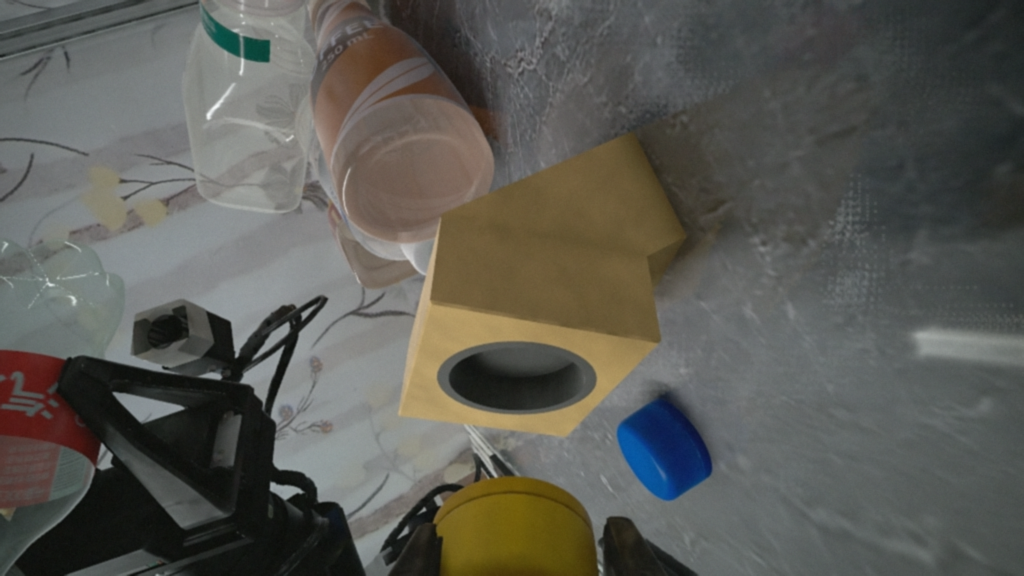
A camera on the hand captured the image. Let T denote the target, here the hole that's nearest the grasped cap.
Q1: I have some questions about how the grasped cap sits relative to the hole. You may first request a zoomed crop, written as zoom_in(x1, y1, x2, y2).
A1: zoom_in(340, 126, 790, 576)
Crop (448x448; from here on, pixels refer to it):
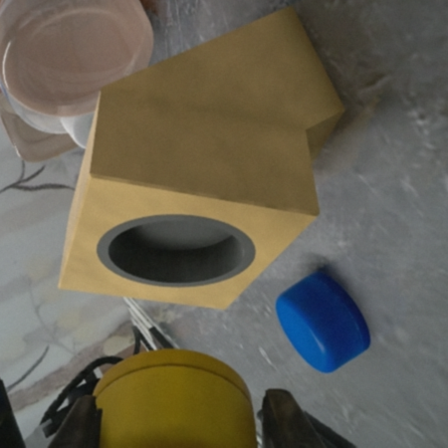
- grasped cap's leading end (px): [171, 407]
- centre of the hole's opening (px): [175, 255]
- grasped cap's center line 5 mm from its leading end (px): [171, 430]
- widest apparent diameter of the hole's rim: 135 px
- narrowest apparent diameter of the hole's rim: 62 px
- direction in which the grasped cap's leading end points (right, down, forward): [0.00, -0.43, 0.90]
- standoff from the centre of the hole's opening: 36.7 mm
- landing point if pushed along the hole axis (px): [174, 235]
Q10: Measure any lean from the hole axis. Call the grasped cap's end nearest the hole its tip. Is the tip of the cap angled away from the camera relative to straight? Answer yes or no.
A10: yes
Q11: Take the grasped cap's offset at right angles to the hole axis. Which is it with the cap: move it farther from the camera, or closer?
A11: Move it farther from the camera, 9.7 mm.
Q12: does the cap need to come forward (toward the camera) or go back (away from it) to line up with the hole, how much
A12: back, 9.7 mm
